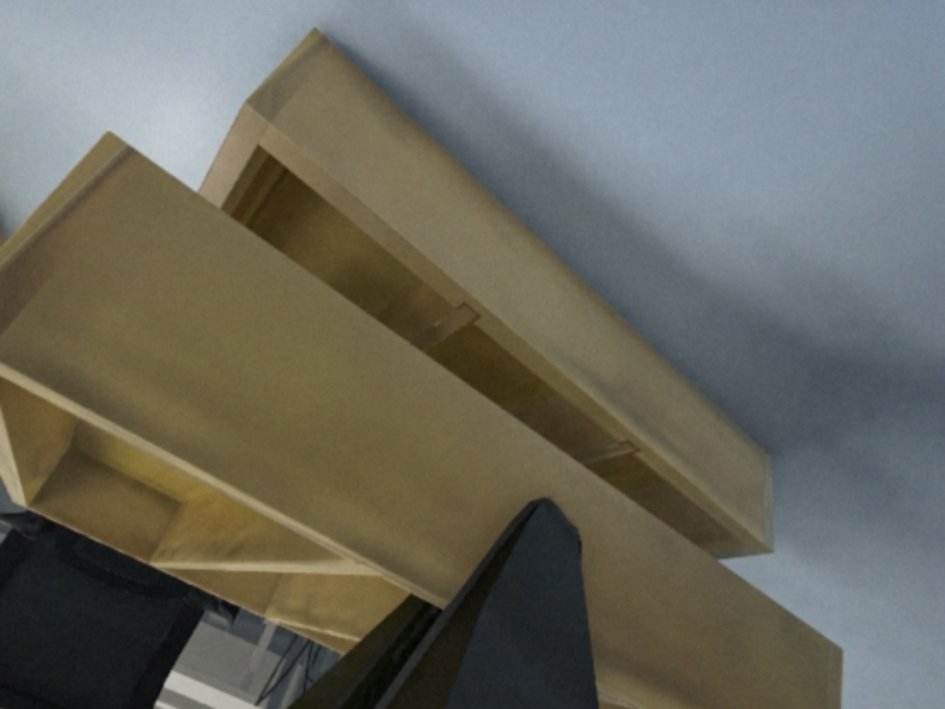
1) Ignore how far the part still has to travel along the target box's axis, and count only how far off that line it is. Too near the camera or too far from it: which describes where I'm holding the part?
Too near the camera.
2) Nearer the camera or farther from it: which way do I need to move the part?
Farther from it.
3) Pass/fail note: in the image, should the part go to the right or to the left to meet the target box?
To the left
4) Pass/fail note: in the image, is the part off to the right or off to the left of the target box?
Off to the right
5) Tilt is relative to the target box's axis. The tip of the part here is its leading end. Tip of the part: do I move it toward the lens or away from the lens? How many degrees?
Away from the lens, 8°
